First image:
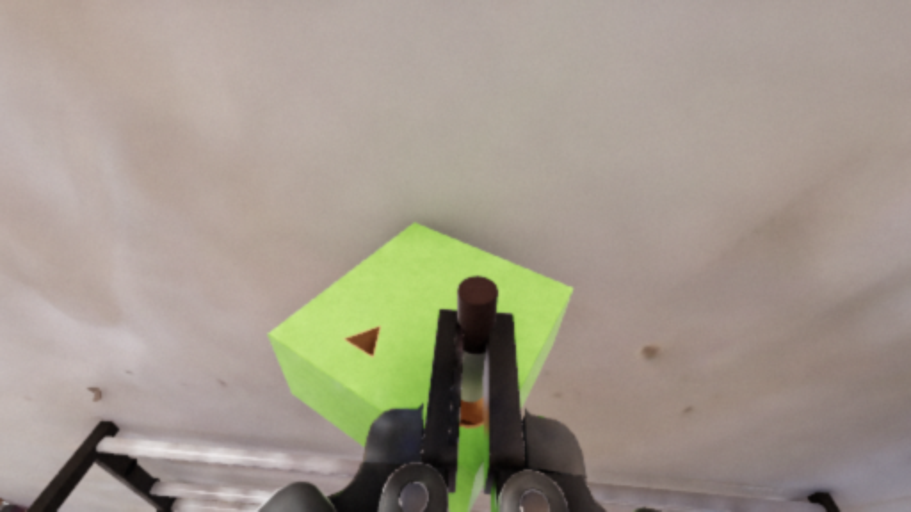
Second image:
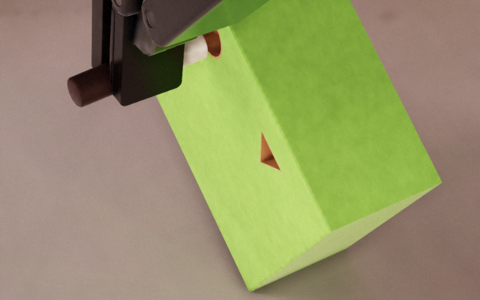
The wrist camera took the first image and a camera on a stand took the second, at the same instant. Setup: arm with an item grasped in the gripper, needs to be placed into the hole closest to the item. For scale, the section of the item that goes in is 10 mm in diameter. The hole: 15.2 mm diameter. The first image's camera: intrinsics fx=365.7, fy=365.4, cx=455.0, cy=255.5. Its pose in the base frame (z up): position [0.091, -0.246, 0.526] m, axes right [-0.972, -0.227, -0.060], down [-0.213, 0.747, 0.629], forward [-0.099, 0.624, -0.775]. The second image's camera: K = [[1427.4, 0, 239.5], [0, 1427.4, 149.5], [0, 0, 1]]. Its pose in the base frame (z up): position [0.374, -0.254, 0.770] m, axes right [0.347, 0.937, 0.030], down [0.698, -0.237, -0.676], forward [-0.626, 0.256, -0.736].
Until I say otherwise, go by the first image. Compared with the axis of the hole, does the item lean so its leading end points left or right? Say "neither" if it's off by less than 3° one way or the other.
neither
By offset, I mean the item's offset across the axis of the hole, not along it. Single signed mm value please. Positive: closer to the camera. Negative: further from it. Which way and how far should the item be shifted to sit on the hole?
3
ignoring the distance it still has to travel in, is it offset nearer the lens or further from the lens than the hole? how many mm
further from the lens, 3 mm
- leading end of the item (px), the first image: (469, 388)
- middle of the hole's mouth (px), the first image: (468, 401)
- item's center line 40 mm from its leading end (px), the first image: (480, 302)
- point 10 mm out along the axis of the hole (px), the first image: (471, 384)
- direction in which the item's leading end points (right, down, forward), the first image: [-0.04, 0.77, 0.64]
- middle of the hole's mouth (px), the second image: (208, 33)
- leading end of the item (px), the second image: (200, 43)
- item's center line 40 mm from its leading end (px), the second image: (86, 86)
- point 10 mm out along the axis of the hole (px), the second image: (180, 44)
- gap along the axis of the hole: 3 mm
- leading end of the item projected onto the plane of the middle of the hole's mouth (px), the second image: (208, 40)
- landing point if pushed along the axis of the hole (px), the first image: (469, 393)
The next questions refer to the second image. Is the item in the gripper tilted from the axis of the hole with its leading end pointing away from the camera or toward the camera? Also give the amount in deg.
away, 1°
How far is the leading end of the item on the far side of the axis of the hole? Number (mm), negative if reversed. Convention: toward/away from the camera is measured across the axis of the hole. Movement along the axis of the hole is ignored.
2
